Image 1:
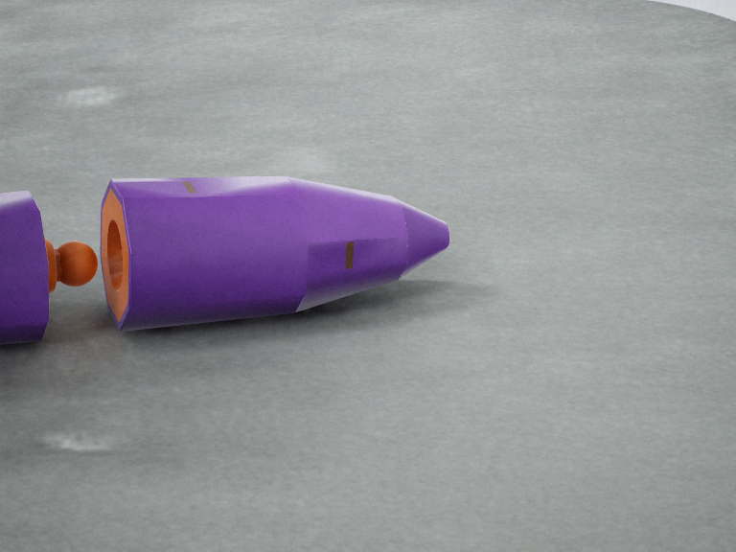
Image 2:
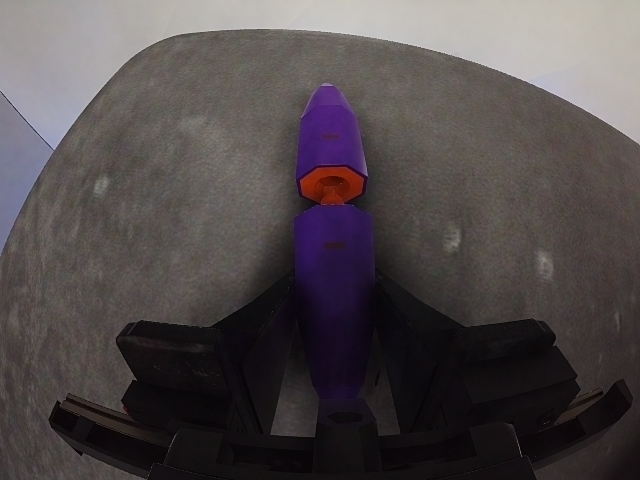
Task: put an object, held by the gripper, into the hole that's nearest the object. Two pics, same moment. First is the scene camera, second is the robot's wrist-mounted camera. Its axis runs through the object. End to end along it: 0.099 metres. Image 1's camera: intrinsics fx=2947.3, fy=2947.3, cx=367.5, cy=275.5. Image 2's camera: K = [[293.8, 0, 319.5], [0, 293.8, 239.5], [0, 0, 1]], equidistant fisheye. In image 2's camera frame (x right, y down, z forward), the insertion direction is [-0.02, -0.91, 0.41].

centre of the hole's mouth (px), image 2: [332, 186]
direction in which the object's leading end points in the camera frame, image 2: [-0.02, -0.91, 0.41]
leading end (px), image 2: [331, 195]
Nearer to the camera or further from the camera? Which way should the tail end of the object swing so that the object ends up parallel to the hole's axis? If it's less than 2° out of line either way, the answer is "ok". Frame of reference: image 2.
ok
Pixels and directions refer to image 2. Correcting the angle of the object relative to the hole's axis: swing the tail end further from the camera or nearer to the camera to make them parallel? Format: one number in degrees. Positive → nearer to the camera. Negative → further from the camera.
0
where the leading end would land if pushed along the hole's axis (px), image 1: [115, 260]
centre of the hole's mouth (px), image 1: [115, 255]
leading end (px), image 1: [97, 262]
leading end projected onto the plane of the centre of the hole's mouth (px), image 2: [331, 188]
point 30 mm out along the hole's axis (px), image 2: [334, 243]
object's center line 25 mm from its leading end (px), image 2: [333, 243]
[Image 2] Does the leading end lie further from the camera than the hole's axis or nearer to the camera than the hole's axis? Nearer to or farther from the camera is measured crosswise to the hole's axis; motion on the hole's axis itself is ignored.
further
